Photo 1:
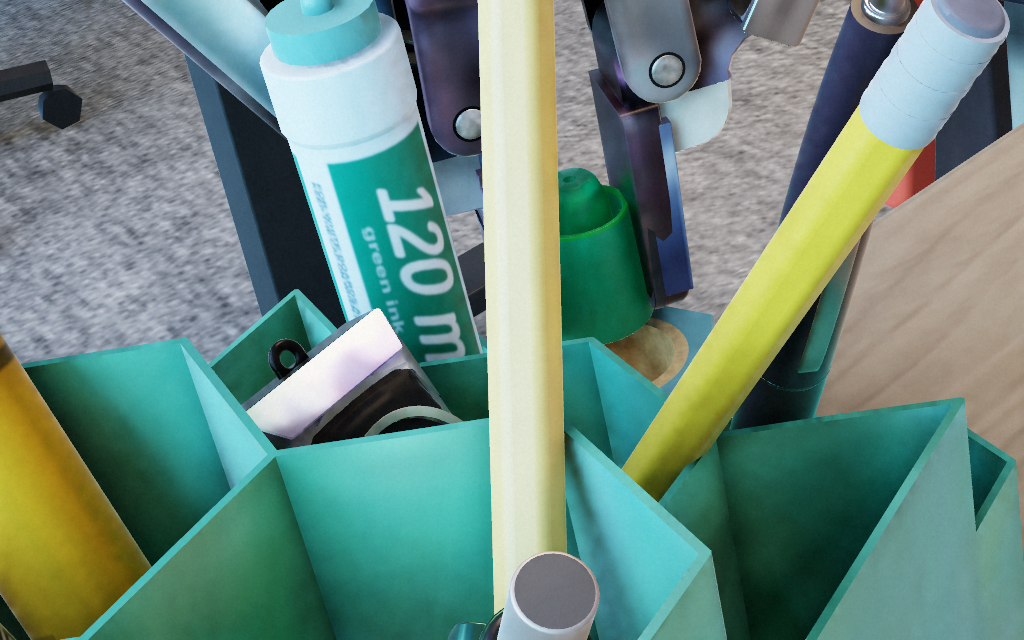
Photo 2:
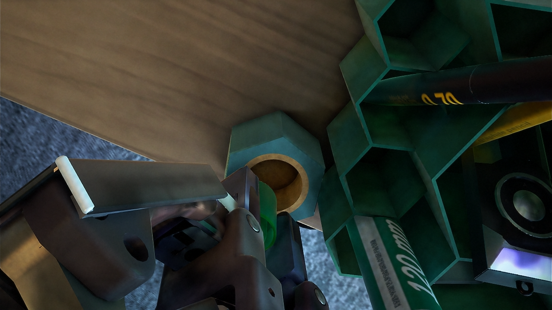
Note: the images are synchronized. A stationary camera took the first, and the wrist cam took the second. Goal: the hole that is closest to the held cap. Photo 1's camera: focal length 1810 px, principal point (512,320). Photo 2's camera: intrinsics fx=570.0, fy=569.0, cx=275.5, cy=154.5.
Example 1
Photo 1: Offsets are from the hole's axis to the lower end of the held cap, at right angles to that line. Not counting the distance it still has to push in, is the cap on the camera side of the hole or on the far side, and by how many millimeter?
On the far side, 9.6 mm.
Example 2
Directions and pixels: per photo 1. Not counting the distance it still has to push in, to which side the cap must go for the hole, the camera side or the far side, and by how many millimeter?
To the camera side, 9.6 mm.
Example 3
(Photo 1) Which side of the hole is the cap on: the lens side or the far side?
the far side
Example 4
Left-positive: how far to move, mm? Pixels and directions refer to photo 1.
-0.6 mm
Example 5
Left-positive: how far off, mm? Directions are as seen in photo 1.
0.6 mm
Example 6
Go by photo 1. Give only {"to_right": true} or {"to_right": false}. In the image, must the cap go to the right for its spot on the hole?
{"to_right": true}
